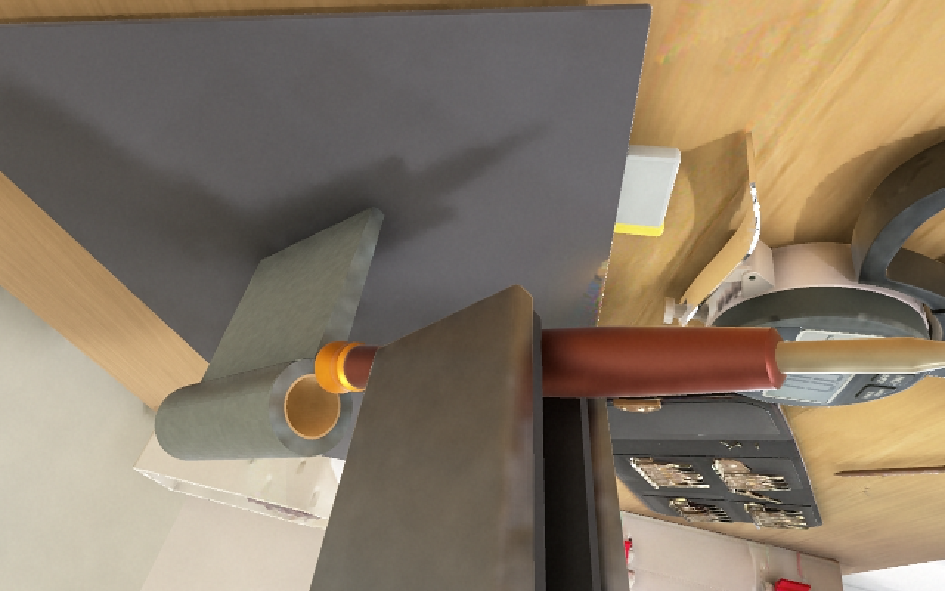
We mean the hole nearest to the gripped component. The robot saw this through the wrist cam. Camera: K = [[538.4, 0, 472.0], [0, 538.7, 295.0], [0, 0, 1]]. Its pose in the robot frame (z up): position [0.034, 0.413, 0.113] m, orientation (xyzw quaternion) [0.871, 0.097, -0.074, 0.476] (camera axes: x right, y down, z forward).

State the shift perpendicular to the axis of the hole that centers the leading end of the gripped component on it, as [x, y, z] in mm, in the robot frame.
[1.4, -1.4, 8.1]
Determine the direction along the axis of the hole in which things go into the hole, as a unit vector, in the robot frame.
[-0.71, -0.71, 0.00]
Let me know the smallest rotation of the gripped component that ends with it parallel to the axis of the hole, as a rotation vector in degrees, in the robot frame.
[-6, 6, -1]
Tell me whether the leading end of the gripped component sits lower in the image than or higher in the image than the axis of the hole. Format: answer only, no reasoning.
Higher
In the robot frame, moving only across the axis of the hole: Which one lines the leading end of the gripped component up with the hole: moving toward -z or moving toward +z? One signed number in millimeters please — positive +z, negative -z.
8.1
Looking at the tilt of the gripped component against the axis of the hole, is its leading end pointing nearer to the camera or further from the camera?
Further
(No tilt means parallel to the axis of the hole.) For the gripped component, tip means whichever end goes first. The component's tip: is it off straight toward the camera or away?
Away, by 6°.
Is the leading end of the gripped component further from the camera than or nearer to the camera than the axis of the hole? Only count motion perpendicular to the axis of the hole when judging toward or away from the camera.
Further
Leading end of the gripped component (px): [336, 367]
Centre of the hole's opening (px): [313, 406]
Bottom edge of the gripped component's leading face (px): [338, 392]
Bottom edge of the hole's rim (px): [317, 436]
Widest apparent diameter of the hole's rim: 60 px
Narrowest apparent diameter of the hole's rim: 51 px
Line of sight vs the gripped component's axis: 31 degrees
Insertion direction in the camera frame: [-0.76, 0.20, 0.62]
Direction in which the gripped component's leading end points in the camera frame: [-0.70, 0.10, 0.70]
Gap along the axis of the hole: 6.4 mm
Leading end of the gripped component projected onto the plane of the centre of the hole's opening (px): [320, 370]
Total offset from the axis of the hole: 8.3 mm
